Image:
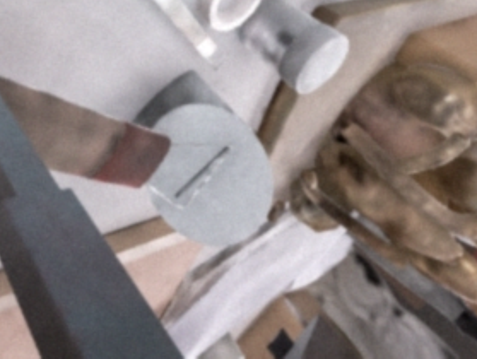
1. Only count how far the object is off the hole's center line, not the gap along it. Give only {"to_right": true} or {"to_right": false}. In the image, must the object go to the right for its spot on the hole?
{"to_right": false}
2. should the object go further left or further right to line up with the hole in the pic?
further left
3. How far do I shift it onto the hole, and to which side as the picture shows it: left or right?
3.4 mm to the left
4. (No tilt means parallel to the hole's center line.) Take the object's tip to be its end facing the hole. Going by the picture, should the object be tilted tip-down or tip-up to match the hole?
tip-up
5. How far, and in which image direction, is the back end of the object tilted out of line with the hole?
25.3° to the left
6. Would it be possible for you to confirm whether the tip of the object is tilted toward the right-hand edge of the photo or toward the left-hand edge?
It is tilted toward the right-hand edge.
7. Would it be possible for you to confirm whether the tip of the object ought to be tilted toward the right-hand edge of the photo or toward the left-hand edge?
It ought to be tilted toward the left-hand edge.
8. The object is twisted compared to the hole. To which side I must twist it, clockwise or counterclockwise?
Clockwise
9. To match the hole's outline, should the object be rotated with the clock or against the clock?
with
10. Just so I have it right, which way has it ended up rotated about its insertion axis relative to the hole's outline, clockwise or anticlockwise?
Anticlockwise
